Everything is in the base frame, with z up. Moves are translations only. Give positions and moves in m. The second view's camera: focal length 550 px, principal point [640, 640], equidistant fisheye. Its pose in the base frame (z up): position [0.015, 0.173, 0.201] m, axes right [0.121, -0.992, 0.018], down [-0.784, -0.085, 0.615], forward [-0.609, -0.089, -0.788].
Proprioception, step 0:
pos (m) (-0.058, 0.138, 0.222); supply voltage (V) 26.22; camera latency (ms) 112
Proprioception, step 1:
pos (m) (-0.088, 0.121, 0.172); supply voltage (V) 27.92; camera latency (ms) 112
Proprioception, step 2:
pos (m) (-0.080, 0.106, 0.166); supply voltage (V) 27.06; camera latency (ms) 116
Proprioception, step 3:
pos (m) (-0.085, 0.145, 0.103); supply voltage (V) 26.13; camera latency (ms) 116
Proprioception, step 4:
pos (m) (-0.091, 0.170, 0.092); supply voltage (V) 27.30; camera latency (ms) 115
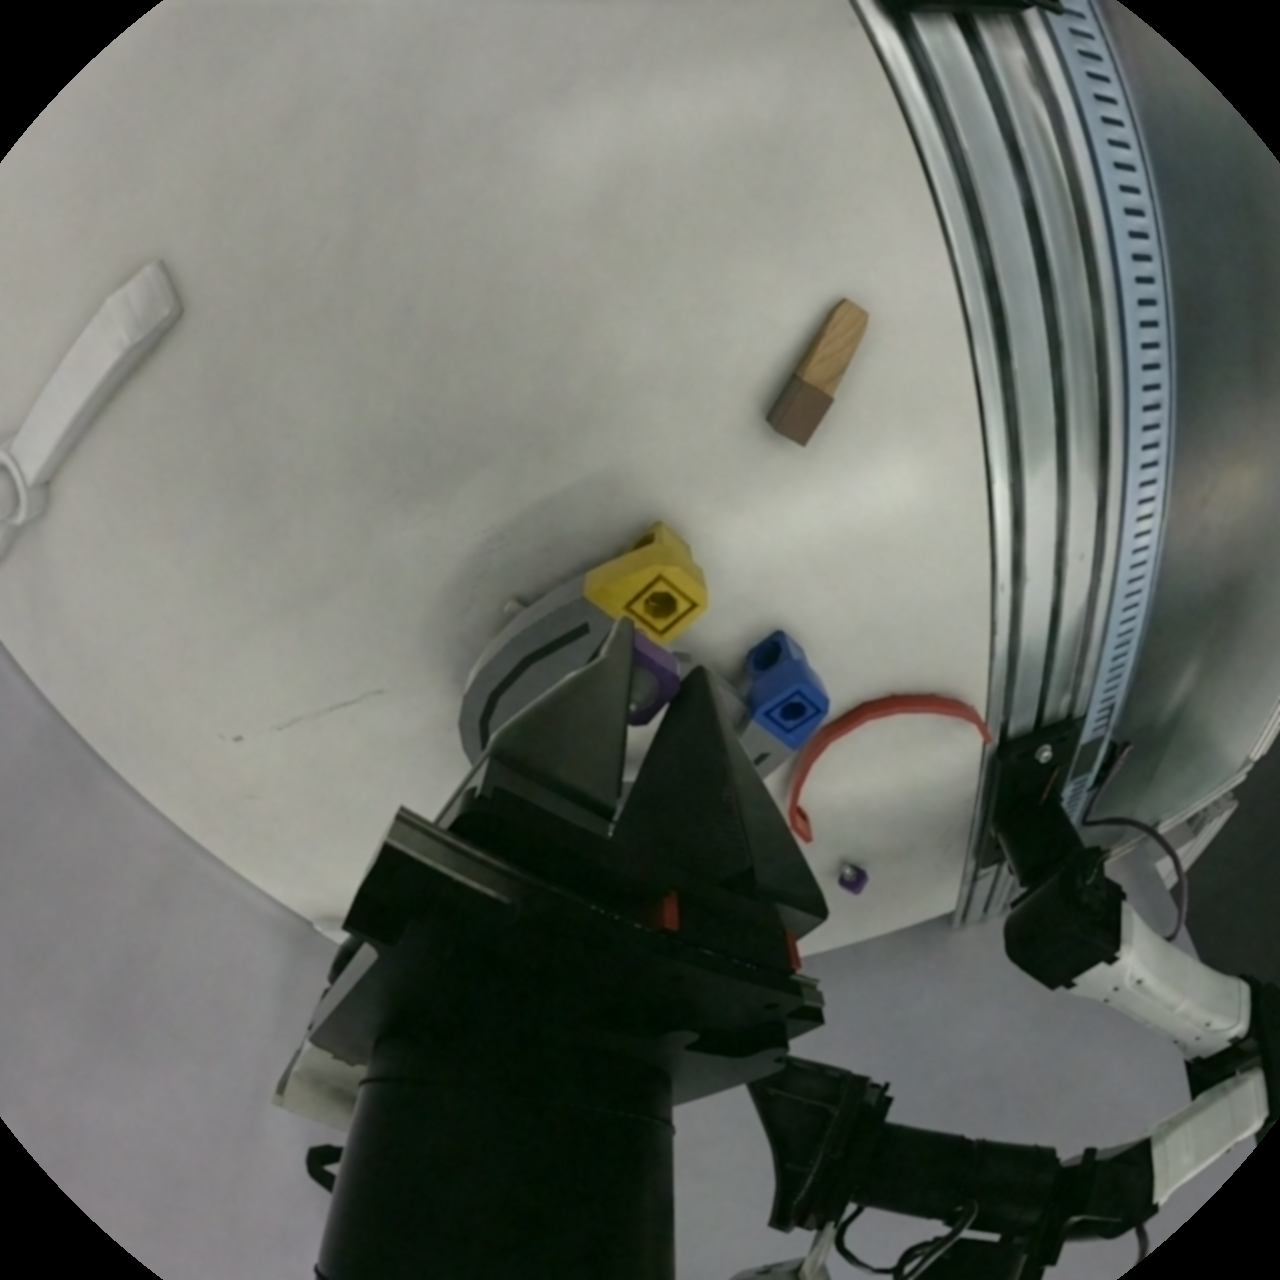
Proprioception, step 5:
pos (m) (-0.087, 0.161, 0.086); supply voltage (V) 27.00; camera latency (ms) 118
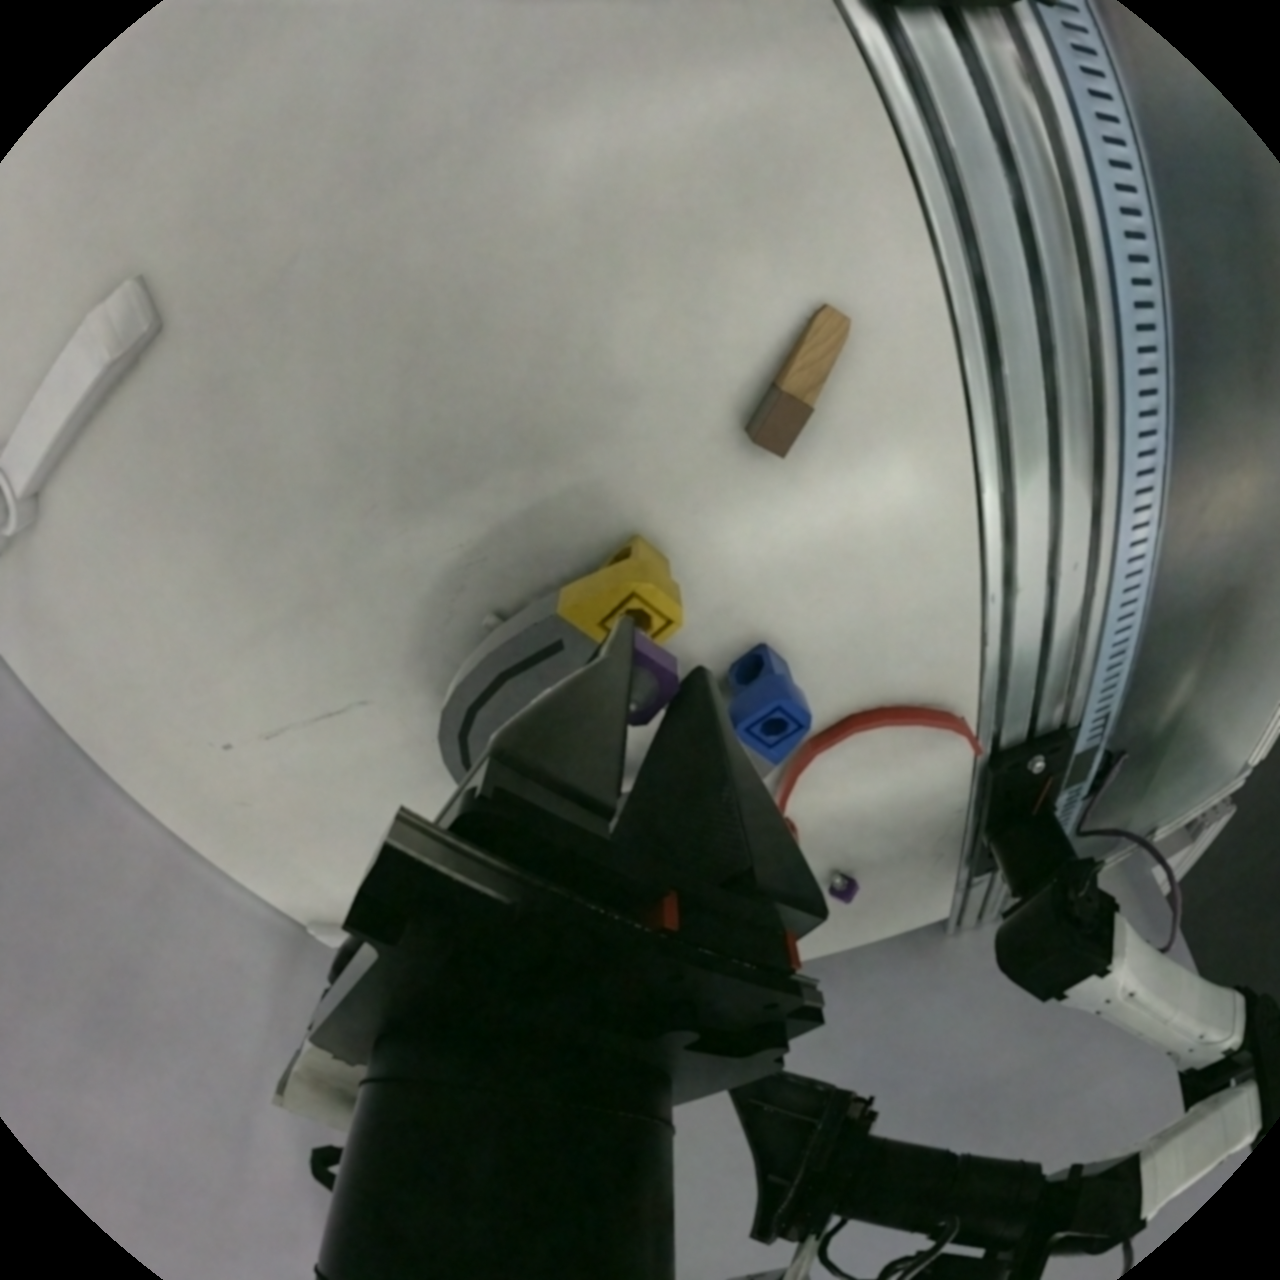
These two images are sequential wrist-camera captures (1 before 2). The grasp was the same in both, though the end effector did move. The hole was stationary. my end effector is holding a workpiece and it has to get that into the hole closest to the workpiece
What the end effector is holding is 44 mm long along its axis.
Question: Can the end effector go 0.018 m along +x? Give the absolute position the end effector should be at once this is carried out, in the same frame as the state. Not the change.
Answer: (-0.069, 0.161, 0.086)
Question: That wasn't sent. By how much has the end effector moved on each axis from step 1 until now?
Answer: (0.001, 0.040, -0.086)
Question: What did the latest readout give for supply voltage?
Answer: 27.00 V
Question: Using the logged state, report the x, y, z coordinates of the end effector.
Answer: (-0.087, 0.161, 0.086)
